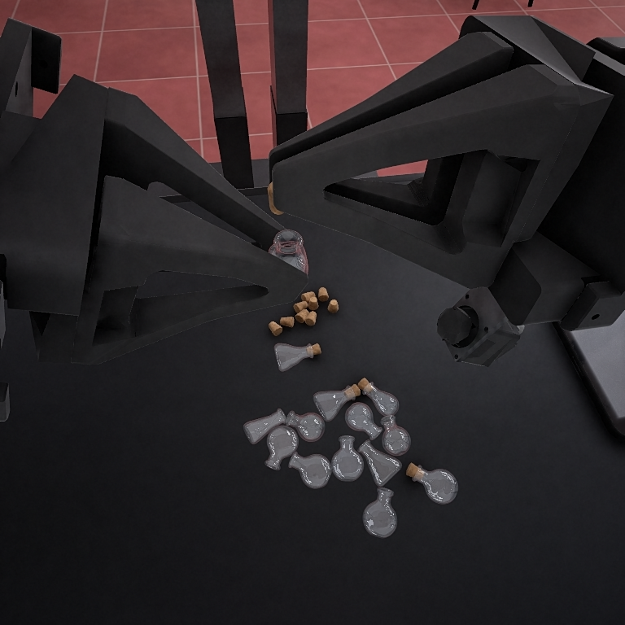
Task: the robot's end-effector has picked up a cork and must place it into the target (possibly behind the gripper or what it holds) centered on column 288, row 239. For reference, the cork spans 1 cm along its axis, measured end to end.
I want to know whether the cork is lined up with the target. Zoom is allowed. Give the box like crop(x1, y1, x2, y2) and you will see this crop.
crop(240, 170, 340, 270)
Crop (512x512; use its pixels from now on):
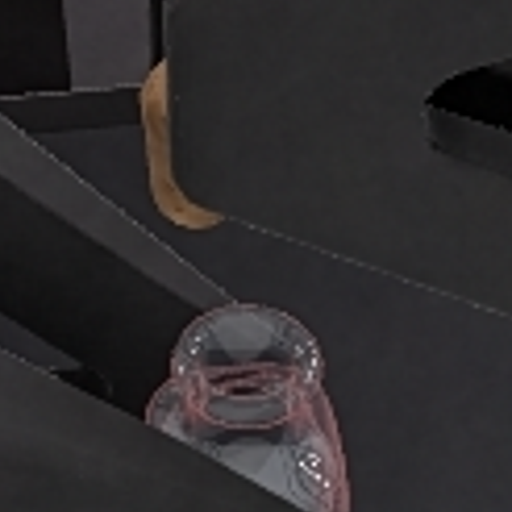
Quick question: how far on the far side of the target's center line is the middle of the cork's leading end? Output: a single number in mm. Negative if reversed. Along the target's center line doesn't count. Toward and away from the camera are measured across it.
2
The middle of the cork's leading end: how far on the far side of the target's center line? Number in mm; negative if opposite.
2
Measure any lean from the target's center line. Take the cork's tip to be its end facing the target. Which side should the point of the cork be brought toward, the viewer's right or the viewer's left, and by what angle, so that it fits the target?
The viewer's right, 8°
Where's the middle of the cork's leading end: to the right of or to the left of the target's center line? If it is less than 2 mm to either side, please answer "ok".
Left
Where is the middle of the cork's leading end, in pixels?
[193, 204]
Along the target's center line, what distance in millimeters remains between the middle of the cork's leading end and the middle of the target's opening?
13 mm
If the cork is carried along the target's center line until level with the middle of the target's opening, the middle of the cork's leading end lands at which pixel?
[199, 334]
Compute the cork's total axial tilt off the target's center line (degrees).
8
